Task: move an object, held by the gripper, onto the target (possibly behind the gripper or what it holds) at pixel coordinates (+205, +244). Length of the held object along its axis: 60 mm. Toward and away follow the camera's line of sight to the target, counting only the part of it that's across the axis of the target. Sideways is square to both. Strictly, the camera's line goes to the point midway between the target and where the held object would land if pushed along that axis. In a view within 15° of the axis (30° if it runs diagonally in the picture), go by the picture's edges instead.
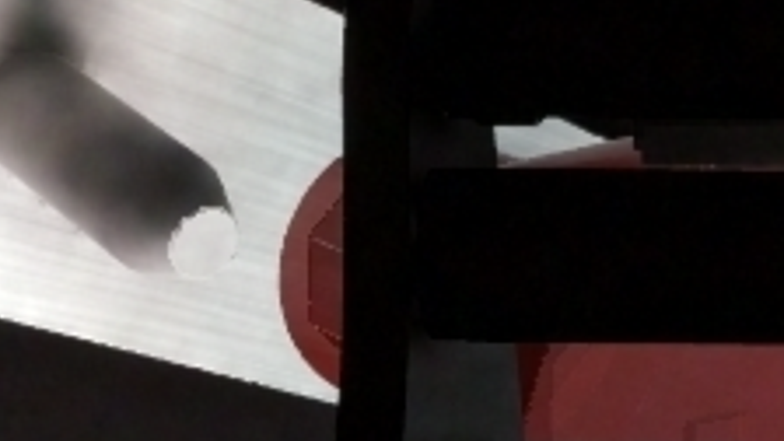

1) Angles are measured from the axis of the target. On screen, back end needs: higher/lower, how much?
Lower, 6°

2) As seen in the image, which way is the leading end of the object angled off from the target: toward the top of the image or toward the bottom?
bottom

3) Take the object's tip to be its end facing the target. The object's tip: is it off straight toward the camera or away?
Away, by 13°.

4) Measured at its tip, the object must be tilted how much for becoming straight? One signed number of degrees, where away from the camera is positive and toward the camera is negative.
-13°

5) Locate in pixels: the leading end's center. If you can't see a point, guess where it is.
(404, 266)

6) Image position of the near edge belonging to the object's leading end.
(302, 193)

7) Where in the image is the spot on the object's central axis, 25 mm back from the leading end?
(548, 329)

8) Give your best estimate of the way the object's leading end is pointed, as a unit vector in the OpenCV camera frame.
[-0.63, -0.27, 0.73]

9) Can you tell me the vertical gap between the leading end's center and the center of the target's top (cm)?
2.49 cm

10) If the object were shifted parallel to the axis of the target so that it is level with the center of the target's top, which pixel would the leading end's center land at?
(263, 168)

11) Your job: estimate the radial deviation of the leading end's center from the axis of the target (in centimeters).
0.98 cm
